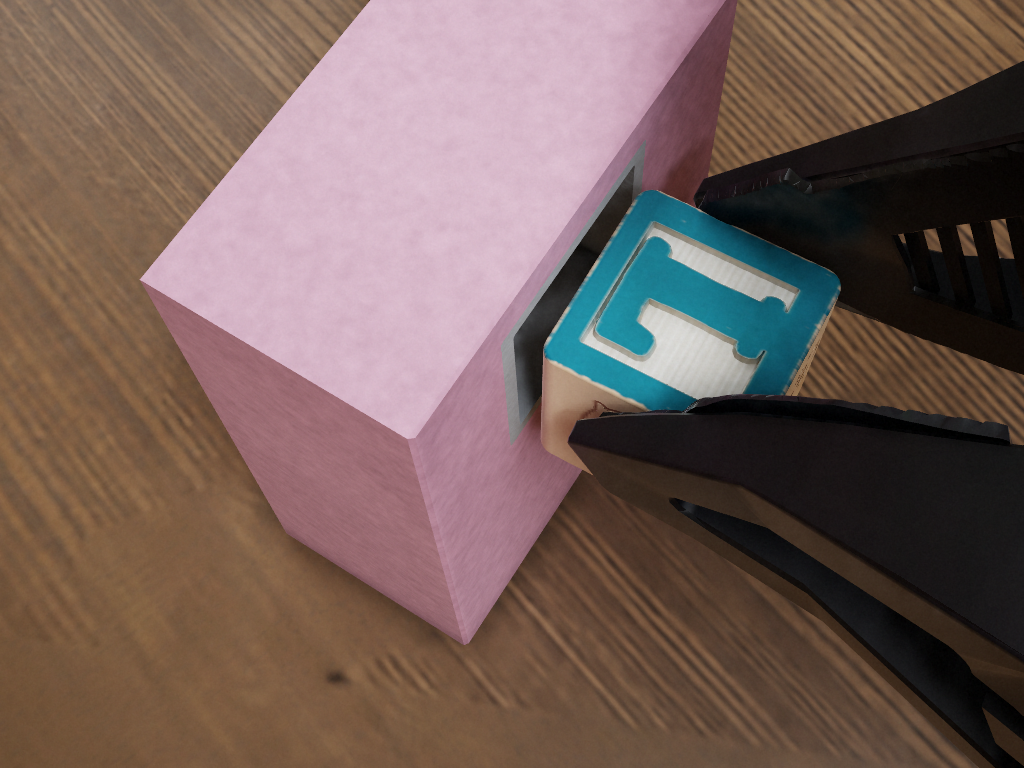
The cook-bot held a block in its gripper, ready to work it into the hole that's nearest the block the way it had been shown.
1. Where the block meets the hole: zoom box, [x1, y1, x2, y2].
[320, 70, 840, 590]
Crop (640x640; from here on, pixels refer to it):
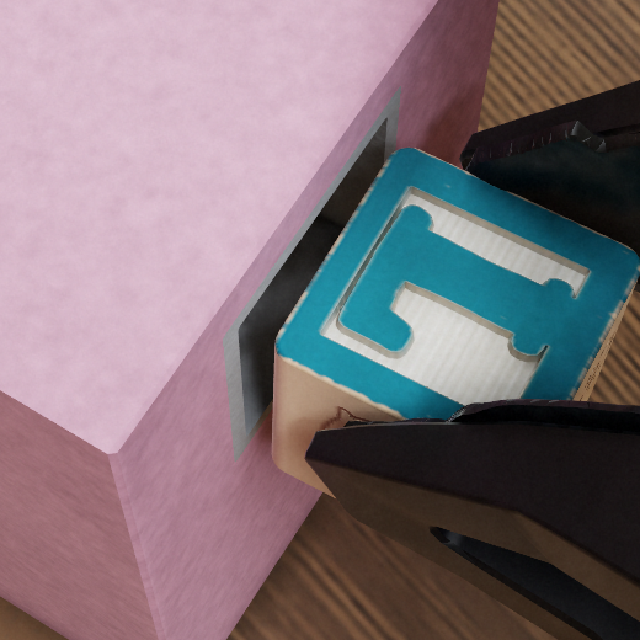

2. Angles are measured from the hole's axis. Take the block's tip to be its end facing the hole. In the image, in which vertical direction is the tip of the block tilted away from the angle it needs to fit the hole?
Down

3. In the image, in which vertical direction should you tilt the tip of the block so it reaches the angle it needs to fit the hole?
Up
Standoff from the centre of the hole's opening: 3.6 mm
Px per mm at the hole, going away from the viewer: 2.0

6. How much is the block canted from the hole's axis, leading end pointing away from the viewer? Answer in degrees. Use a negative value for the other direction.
-2

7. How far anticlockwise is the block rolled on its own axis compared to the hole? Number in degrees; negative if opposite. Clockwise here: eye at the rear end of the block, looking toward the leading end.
-2

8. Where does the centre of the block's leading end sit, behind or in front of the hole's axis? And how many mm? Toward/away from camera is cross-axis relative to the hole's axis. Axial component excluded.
In front, 3.0 mm

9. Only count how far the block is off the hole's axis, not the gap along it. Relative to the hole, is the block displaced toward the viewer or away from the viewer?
Toward the viewer
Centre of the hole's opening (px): [313, 283]
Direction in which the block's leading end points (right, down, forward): [-0.87, -0.44, 0.22]
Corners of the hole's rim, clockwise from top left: [387, 115], [377, 245], [246, 437], [237, 329]

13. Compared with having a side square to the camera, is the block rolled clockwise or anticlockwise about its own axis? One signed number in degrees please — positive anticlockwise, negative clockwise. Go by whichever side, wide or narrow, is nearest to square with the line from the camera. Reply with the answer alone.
-26
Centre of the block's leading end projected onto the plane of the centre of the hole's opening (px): [302, 292]
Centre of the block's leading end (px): [328, 306]

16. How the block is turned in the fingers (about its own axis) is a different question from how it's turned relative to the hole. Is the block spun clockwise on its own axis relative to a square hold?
Yes
